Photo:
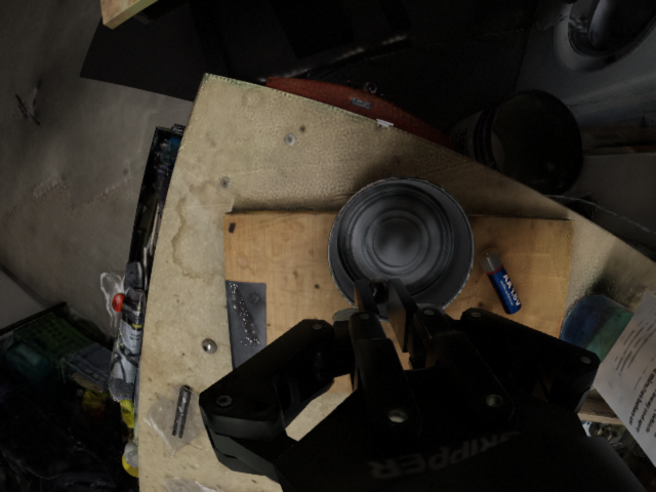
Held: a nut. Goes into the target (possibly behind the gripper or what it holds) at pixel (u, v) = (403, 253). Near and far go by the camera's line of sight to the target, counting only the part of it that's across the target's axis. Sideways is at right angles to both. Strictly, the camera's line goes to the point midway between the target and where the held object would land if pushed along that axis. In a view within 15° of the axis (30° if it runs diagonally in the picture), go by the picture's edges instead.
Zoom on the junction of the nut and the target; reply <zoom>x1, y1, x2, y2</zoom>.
<zoom>200, 130, 500, 430</zoom>
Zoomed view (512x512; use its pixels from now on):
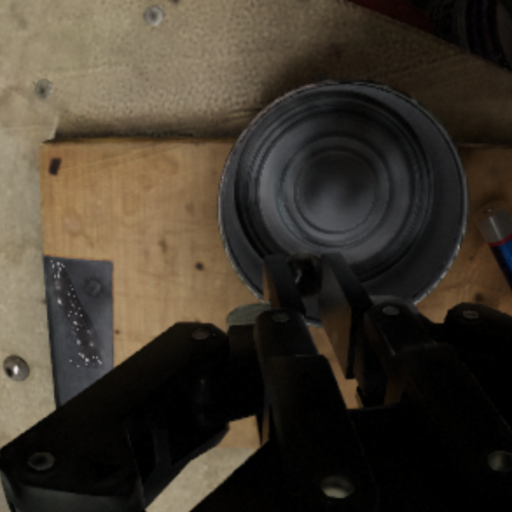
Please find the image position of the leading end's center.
(301, 274)
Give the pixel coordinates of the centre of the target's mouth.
(346, 209)
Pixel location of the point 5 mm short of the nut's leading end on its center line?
(304, 280)
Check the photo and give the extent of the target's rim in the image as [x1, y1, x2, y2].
[221, 81, 465, 325]
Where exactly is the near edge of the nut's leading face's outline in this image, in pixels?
(293, 253)
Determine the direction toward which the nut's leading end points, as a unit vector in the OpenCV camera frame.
[-0.03, -0.25, 0.97]
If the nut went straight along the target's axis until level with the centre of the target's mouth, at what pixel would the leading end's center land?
(298, 256)
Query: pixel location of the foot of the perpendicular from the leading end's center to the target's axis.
(355, 222)
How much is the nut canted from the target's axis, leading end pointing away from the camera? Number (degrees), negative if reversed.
-6
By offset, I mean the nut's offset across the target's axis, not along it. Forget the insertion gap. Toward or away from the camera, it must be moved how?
Toward the camera
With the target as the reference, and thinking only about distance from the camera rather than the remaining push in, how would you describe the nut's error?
Further from the camera than the target
